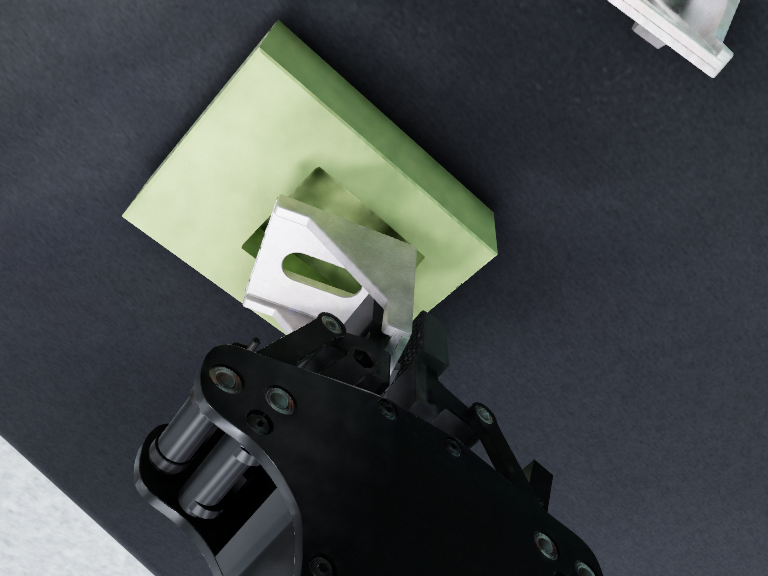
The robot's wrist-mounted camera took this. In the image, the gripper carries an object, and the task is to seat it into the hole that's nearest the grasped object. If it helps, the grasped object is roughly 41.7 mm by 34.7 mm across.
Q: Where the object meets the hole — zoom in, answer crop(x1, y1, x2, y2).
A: crop(220, 110, 530, 420)
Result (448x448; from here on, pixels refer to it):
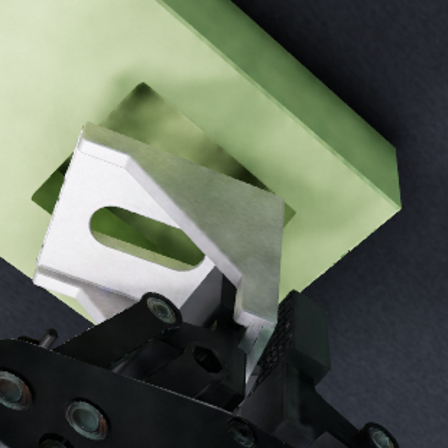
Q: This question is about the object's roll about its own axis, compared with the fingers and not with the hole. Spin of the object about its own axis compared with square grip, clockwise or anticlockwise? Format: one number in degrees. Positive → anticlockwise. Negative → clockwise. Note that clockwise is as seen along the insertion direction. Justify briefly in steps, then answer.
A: Across its leading end, its midline runs from (73, 193) to (248, 256)
Square in the fingers, that would run from (82, 176) to (238, 272)
So it's rolled about 14° anticlockwise
Answer: 14
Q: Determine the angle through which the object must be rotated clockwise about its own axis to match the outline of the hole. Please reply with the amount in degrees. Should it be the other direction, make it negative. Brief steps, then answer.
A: Across its leading end, its midline runs from (73, 193) to (248, 256)
Matched to the hole, that would run from (89, 168) to (230, 279)
So it's rolled about 21° anticlockwise
Answer: 21
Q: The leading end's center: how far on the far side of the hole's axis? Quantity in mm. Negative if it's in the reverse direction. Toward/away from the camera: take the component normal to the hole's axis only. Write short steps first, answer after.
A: Leading end at (162, 225), hole at (167, 207)
Gap along the axis ≈ 9.7 mm
Pushed straight in, it lands at (168, 199)
Its miss has a component of 8.3 px nearer to the camera
Scale that way ≈ 4.21 px/mm
Offset = 8.3 / 4.21 = 2.0 mm
Answer: -2.0
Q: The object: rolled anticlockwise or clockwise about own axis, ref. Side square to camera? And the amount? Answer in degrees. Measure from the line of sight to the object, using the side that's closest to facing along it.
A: Clockwise, 7°
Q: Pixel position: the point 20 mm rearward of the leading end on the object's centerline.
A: (147, 285)
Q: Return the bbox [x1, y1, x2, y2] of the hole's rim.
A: [28, 79, 306, 319]
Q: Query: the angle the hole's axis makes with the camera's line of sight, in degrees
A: 32°
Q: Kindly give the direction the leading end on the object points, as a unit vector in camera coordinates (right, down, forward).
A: [0.07, -0.56, 0.83]
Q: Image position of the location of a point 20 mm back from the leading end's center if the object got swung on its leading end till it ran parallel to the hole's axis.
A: (147, 285)
